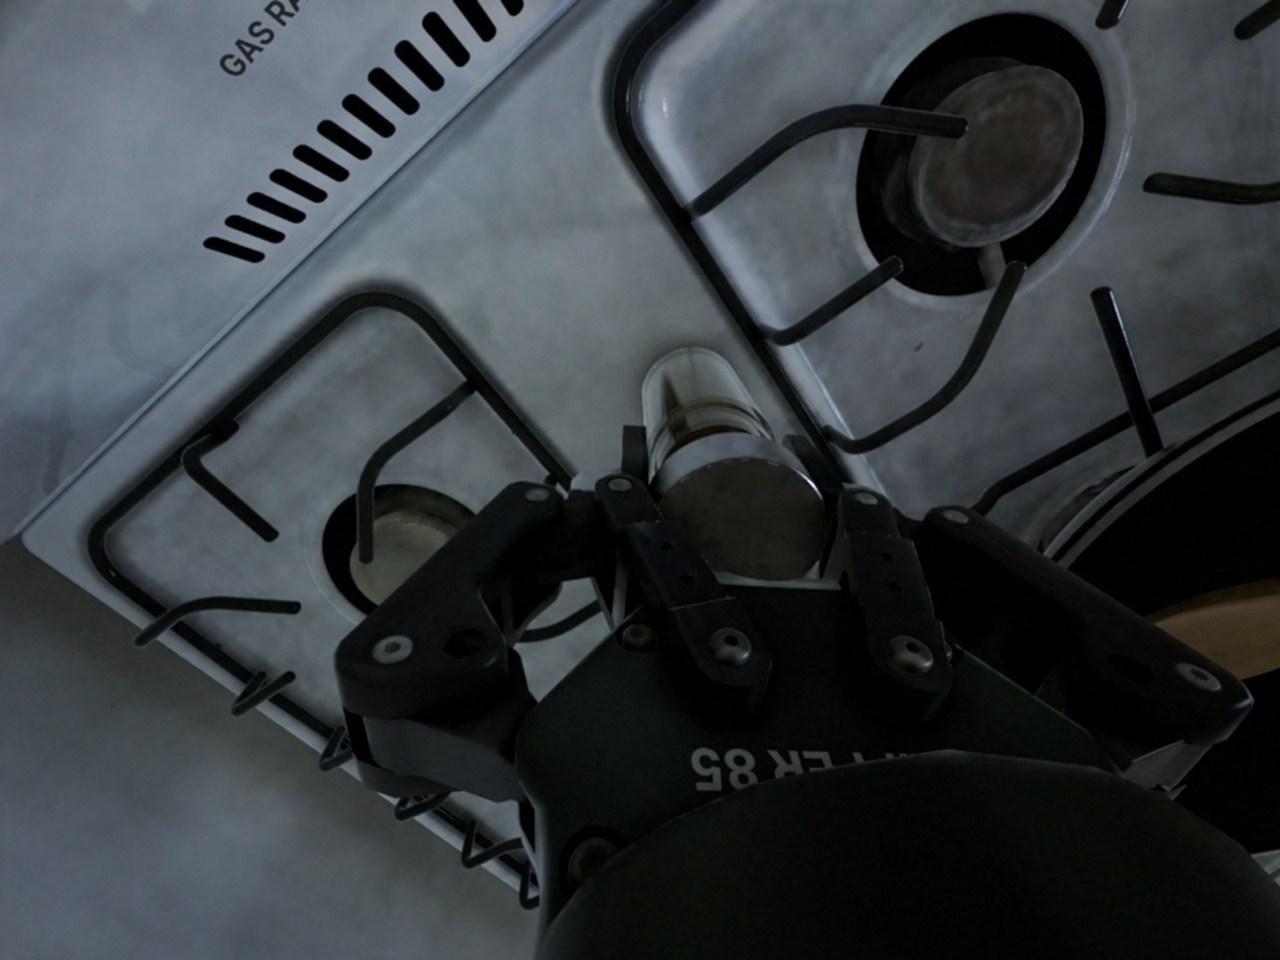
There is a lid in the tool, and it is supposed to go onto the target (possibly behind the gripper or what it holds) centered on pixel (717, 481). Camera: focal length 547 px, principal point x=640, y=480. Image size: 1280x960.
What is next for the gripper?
Tilt the lid's tail end 3° towards the camera, pivoting on its leading end. Shift the lid 0.2 cm away from the camera. Then push it straight on.

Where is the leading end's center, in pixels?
x=727, y=509

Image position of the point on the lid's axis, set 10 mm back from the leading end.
x=733, y=530

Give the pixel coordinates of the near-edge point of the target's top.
x=698, y=422

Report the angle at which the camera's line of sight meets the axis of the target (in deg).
27°

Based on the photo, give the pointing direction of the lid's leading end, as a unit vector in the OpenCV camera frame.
[-0.03, -0.47, 0.88]

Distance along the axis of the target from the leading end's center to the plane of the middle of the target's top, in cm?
2.1 cm

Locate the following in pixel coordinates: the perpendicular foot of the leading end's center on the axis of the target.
x=727, y=514

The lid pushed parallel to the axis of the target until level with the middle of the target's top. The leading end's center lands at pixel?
x=716, y=476

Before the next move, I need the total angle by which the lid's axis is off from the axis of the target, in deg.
3°
